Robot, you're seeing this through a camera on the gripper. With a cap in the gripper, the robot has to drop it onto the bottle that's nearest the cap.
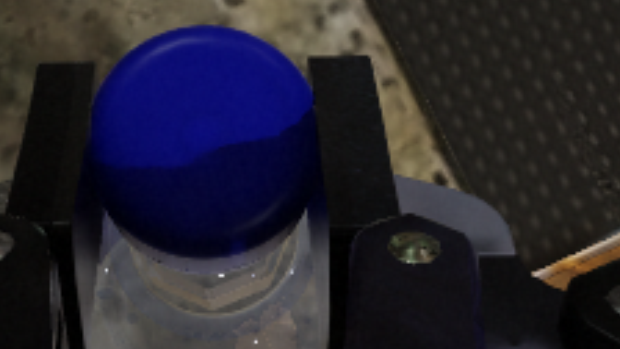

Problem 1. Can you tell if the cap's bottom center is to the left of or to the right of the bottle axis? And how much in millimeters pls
0 mm
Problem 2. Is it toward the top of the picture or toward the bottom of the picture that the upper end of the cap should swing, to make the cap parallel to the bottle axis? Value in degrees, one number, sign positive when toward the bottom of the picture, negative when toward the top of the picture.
0
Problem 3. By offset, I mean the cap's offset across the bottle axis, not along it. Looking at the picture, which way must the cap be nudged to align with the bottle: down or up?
Down
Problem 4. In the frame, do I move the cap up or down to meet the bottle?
down
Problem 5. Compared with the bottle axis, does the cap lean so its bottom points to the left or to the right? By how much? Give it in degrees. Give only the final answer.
Left, 1 deg
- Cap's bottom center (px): [205, 168]
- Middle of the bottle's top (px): [209, 212]
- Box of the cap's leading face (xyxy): [99, 65, 313, 275]
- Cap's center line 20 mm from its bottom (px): [203, 134]
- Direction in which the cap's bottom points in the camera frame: [0.06, 0.18, 0.98]
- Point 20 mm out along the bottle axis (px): [203, 185]
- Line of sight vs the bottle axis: 10 deg
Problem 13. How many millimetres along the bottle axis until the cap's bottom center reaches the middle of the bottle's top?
Can't tell exactly when looking along the axis: roughly 0 to 14 mm. A look from the side would help.
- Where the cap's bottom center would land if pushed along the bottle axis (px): [206, 172]
